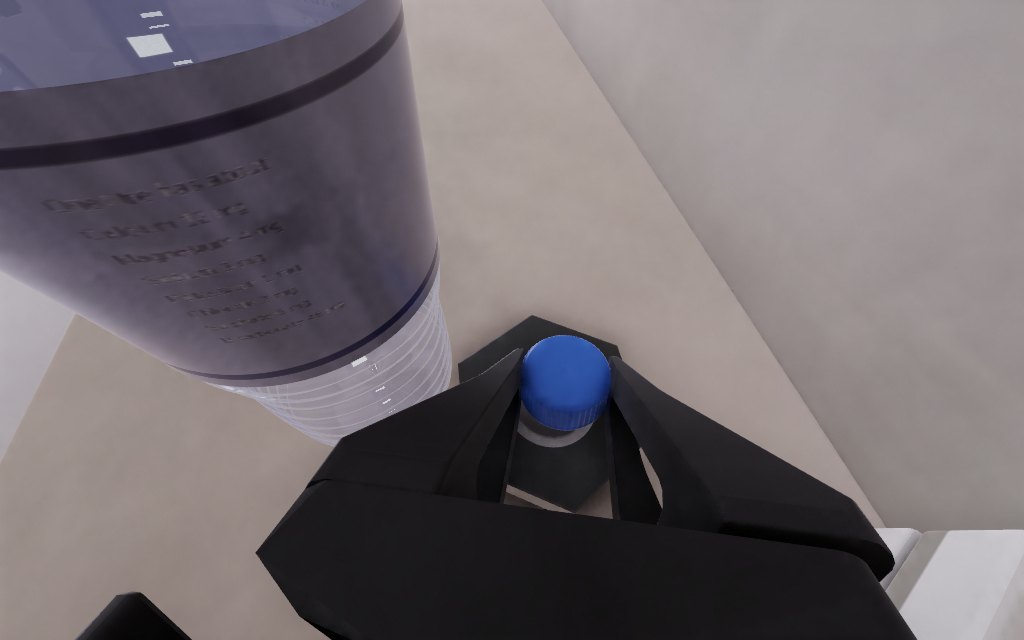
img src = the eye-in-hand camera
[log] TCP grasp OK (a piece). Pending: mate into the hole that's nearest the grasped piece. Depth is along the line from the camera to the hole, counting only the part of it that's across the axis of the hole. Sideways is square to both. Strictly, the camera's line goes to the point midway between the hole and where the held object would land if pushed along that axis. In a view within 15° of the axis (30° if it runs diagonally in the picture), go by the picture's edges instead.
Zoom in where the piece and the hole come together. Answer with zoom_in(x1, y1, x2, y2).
zoom_in(420, 310, 610, 500)
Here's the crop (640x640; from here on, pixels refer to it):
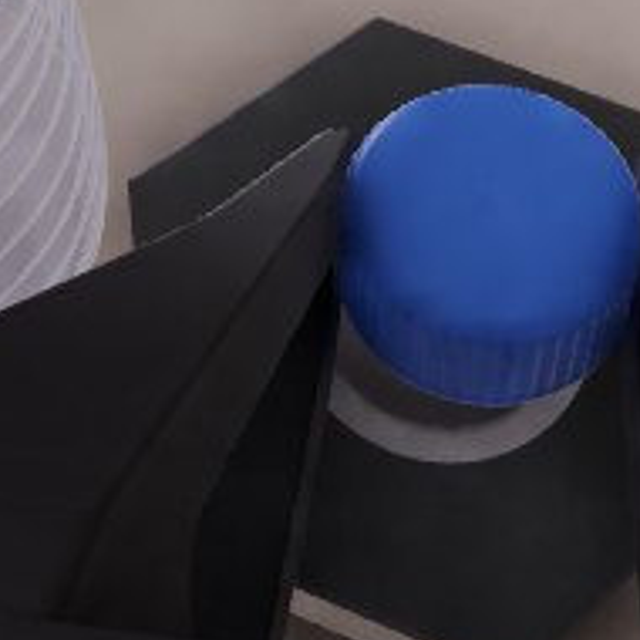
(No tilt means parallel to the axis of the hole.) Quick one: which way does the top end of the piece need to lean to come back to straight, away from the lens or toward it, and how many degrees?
Toward the lens, 3°
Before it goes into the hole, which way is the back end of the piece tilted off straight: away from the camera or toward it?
The back end is tilted 3° away from the camera.
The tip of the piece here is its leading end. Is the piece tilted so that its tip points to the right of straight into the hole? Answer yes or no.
yes
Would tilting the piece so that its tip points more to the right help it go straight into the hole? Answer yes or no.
no
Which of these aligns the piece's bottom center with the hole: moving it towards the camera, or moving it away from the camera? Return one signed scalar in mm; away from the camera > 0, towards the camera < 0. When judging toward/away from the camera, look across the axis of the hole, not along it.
3.2
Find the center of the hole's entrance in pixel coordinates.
(439, 299)
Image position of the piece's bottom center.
(482, 266)
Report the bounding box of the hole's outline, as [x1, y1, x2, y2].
[313, 184, 564, 428]
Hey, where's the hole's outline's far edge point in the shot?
(491, 199)
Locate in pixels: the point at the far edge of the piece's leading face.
(539, 158)
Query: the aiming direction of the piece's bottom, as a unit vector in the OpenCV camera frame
[0.05, 0.63, 0.77]
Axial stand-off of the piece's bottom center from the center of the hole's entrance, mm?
22.0 mm
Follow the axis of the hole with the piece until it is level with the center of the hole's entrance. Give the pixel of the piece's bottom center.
(446, 333)
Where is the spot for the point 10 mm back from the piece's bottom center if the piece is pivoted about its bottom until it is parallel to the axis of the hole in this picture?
(503, 229)
